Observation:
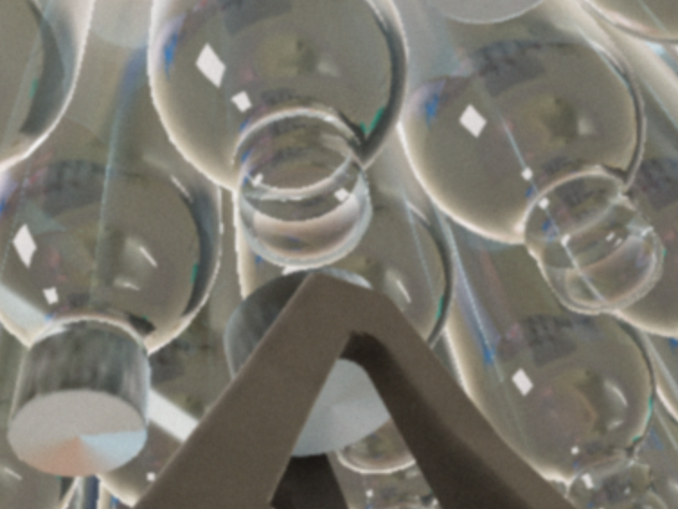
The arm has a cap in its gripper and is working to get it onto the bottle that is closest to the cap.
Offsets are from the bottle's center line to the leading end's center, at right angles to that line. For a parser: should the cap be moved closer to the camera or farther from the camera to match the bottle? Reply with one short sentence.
It should be moved closer to the camera.

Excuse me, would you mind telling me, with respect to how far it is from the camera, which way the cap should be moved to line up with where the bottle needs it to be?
Nearer the camera

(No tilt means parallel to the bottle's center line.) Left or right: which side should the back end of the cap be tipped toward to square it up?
Left

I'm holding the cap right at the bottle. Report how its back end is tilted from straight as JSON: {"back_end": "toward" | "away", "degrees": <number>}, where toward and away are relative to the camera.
{"back_end": "away", "degrees": 5}

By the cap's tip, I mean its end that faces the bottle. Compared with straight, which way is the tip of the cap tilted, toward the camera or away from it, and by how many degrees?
Toward the camera, 5°

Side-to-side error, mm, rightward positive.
-4.0 mm

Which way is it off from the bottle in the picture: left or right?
Left
